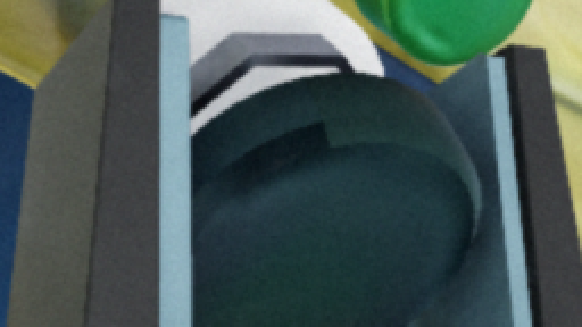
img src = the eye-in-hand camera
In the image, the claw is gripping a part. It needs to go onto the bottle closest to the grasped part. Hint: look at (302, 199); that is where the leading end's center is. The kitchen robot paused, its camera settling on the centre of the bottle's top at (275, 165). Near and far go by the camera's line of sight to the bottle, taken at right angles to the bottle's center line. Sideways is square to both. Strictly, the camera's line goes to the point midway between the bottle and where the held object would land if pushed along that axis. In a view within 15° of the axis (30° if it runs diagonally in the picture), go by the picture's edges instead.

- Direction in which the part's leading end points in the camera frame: [-0.29, -0.52, 0.80]
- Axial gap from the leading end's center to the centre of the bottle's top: 7 mm
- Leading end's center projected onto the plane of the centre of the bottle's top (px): (275, 167)
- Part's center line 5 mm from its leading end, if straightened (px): (324, 225)
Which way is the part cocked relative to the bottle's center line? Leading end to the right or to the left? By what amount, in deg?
12° right
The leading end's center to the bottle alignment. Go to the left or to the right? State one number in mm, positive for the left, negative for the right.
0
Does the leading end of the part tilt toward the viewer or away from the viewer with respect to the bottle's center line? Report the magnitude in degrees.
3° toward
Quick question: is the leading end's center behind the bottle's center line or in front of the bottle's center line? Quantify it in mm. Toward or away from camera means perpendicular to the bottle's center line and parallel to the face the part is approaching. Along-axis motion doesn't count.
0 mm
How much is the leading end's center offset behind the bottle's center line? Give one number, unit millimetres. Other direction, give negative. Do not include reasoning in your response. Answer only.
0
